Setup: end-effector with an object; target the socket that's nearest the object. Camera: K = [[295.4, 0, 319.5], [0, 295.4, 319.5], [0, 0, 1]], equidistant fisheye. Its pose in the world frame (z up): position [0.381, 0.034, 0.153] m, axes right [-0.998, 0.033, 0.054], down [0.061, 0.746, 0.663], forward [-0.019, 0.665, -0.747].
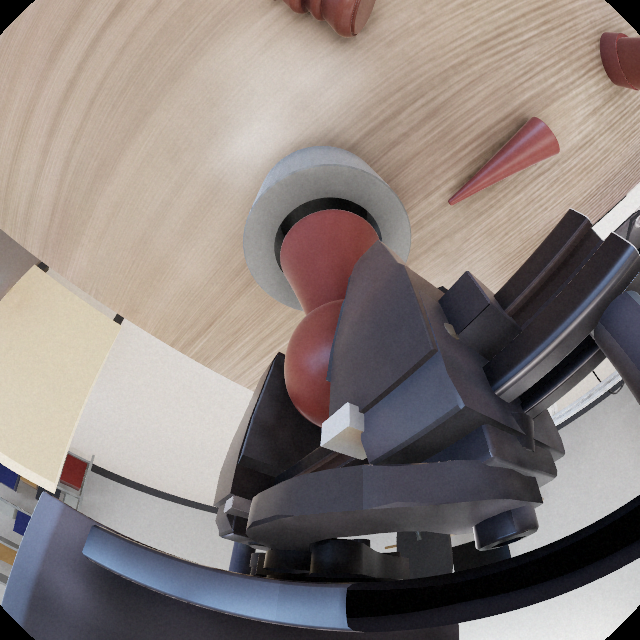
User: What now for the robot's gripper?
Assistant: It's lined up and straight, so guide it straight in.
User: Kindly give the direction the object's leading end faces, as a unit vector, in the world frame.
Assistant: [0.02, -0.01, -1.00]
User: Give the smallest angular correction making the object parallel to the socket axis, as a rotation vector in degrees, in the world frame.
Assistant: [1, 1, 0]
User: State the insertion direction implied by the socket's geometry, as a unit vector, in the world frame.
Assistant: [0.00, 0.00, -1.00]
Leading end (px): (330, 254)
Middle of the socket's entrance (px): (328, 249)
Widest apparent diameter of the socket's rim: 108 px
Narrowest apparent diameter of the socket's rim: 95 px
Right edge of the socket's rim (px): (382, 240)
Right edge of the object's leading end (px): (379, 246)
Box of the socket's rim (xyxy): [274, 197, 382, 292]
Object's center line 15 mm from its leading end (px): (335, 275)
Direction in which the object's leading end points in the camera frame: [-0.08, -0.67, 0.74]
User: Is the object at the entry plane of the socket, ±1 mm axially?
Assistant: No
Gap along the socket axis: 4.1 mm
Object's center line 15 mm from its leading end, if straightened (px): (334, 275)
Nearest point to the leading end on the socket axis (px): (329, 254)
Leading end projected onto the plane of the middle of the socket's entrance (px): (330, 249)
